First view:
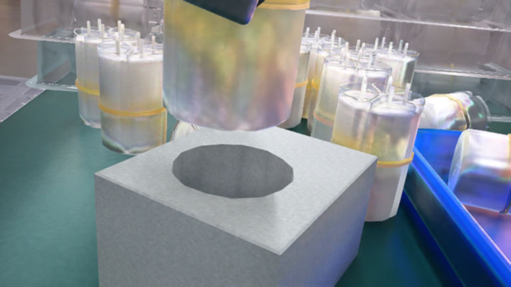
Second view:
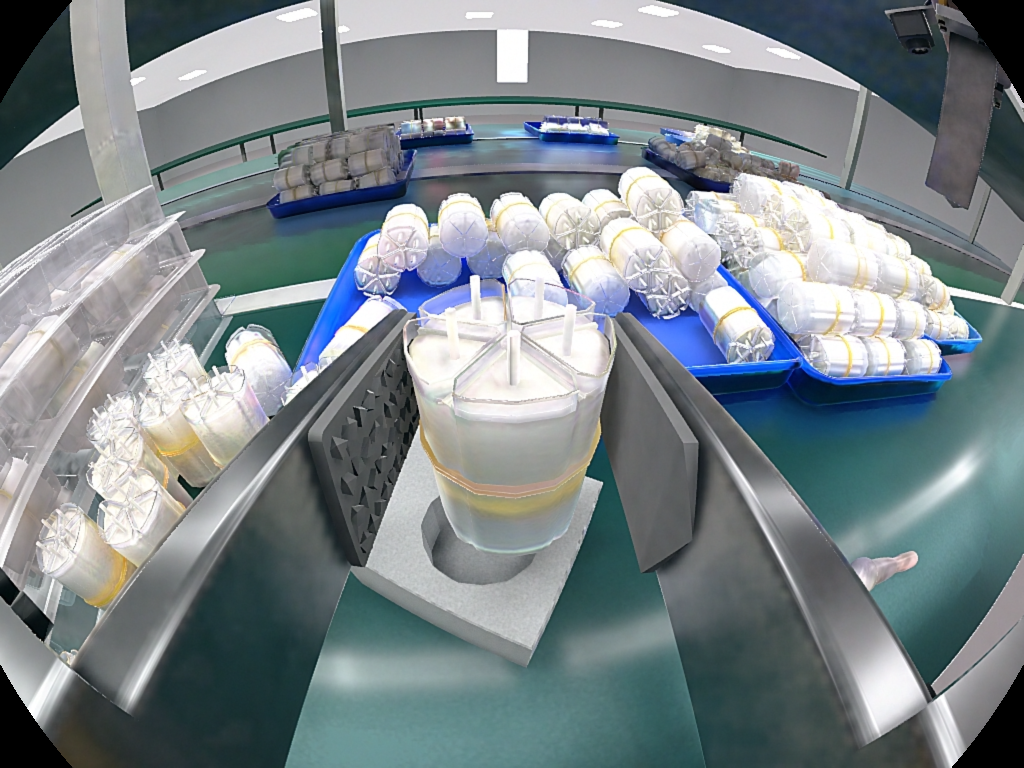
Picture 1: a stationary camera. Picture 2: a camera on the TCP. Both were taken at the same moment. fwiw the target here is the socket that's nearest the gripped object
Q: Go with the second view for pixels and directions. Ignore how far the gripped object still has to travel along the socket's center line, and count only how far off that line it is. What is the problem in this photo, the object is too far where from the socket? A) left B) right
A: B

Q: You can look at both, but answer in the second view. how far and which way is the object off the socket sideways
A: 9 mm right

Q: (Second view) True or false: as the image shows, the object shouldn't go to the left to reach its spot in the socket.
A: False

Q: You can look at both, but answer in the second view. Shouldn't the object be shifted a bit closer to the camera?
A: No

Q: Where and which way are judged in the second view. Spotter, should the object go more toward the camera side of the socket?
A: No
